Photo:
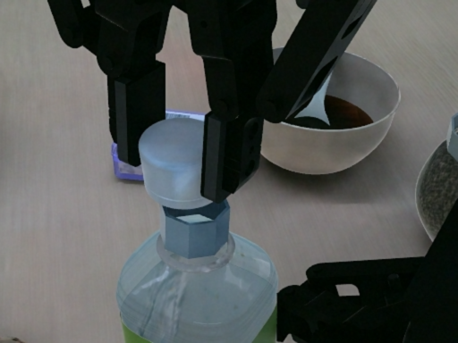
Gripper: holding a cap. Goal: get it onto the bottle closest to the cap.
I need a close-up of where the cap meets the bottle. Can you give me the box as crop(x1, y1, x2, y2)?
crop(110, 120, 280, 290)
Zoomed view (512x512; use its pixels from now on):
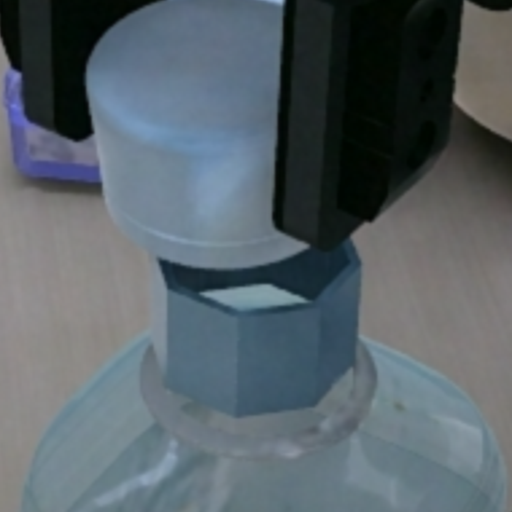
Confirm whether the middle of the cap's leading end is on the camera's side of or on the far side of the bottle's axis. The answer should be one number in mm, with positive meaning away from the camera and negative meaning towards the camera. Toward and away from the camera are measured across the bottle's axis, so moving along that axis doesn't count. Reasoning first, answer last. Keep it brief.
Lower end at [228, 186], bottle at [257, 251]
Gap along the axis ≈ 6.1 mm
Pushed straight on, it lands at [227, 223]
Its miss has a component of 26.1 px away from the camera
Scale that way ≈ 4.72 px/mm
Offset = 26.1 / 4.72 = 5.5 mm
So: +5.5
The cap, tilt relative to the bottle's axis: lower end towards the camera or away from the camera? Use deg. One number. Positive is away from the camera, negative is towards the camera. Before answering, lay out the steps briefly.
Lower end at [228, 186]
20 mm back along its center line: [222, 66]
If it were straight, that would be at [231, 59]
The difference has a component of 6.6 px towards the camera
At about 4.48 px/mm, that's 6.6 / 4.48 = 1.5 mm
Its top leans asin(1.5 / 20) = 4° that way, so its lower end points away from the camera
So: +4
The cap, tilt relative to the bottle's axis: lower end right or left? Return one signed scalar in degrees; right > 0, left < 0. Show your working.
Lower end at [228, 186]
20 mm back along its center line: [222, 66]
If it were straight, that would be at [231, 59]
The difference has a component of 9.2 px left
At about 8.02 px/mm, that's 9.2 / 8.02 = 1.1 mm
Its top leans asin(1.1 / 20) = 3° that way, so its lower end points right
So: +3
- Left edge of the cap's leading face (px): [104, 188]
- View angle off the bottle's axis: 52 degrees
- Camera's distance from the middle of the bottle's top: 32.4 cm
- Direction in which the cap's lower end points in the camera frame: [0.00, 0.76, 0.65]
